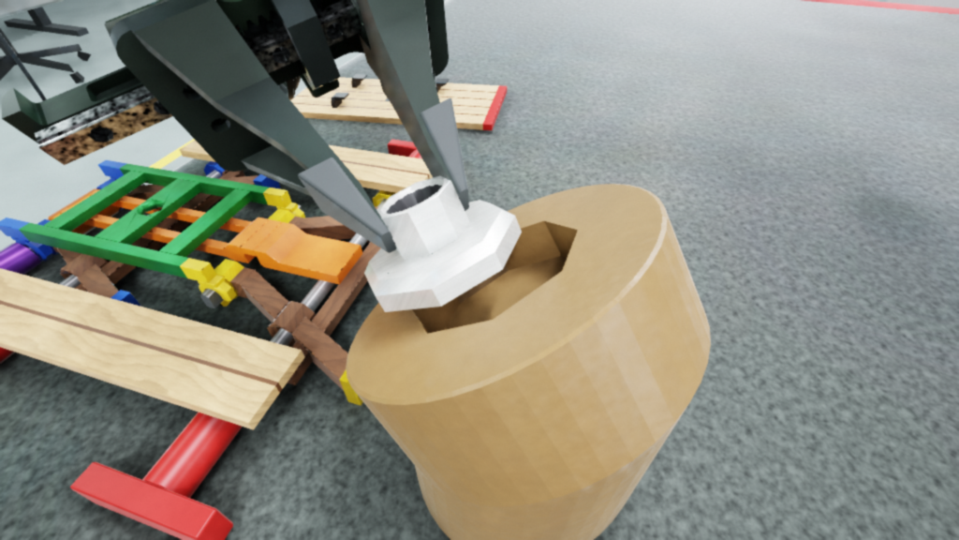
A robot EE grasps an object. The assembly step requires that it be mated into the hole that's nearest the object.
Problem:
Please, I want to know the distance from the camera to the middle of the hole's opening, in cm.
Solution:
13.2 cm
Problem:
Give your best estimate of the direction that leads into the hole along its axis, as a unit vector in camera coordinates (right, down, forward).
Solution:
[0.48, 0.80, 0.36]
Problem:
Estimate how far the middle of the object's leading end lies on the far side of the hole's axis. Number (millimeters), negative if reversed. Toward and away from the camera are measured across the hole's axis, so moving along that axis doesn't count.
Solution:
9.5
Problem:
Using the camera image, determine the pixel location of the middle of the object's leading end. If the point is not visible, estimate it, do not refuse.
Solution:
(445, 261)
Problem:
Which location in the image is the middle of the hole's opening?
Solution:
(491, 271)
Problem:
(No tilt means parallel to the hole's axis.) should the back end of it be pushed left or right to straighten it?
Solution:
left
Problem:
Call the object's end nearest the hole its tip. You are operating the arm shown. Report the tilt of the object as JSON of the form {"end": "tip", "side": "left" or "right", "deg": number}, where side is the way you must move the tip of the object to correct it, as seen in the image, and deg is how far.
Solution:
{"end": "tip", "side": "right", "deg": 5}
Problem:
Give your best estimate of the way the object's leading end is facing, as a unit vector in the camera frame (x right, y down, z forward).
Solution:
[0.38, 0.80, 0.46]
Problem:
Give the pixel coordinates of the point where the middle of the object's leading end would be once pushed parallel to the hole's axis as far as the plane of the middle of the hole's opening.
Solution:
(456, 279)
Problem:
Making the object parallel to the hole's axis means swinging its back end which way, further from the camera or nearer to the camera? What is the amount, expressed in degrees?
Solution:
7 degrees further
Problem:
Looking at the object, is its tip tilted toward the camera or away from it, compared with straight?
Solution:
away
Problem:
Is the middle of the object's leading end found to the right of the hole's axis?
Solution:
no
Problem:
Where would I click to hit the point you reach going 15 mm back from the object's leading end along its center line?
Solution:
(424, 219)
